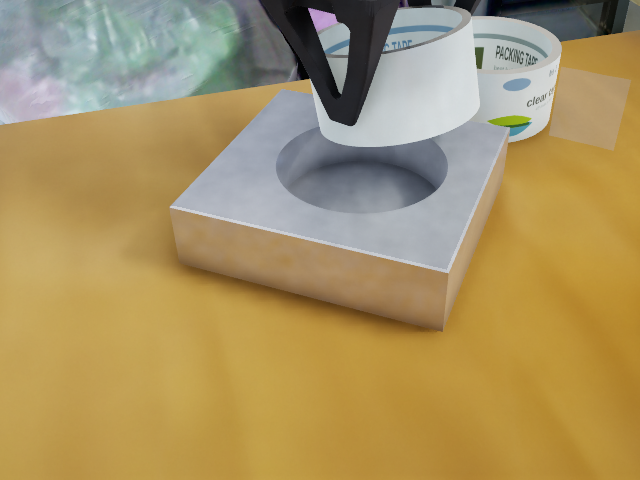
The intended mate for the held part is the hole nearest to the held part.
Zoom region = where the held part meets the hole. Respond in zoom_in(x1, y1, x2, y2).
zoom_in(210, 0, 580, 370)
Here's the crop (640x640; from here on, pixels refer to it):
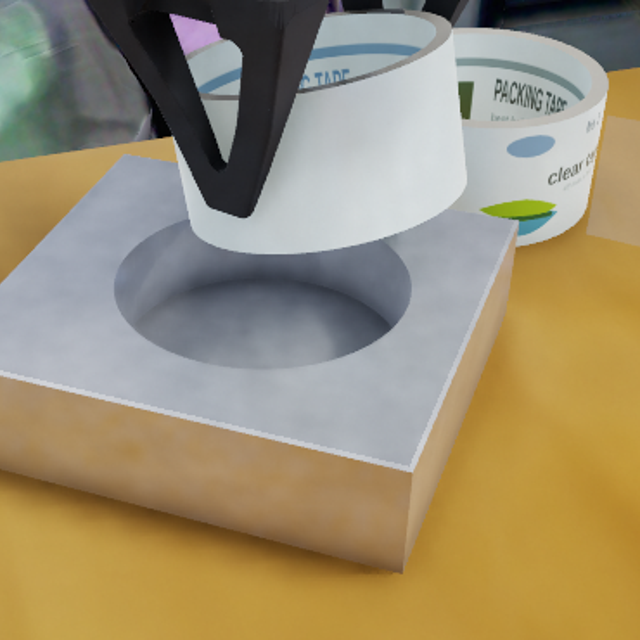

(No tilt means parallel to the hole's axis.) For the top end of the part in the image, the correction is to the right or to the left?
right

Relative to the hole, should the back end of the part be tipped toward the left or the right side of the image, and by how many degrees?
Toward the right side, 10.2 degrees

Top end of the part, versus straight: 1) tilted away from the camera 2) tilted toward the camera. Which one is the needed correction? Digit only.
2

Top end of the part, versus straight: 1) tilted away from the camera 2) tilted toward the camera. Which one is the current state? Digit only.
1

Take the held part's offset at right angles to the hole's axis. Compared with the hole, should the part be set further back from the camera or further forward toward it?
Further forward

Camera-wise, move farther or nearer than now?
Nearer
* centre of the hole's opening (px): [261, 281]
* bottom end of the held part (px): [326, 196]
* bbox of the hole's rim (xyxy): [114, 208, 411, 369]
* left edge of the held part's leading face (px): [191, 217]
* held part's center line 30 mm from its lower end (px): [311, 101]
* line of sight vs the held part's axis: 69.7°
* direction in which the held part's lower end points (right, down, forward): [0.19, 0.86, 0.48]
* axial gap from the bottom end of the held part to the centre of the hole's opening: 0.0146 m
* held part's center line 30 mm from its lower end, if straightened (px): [330, 105]
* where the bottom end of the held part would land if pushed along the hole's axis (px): [324, 237]
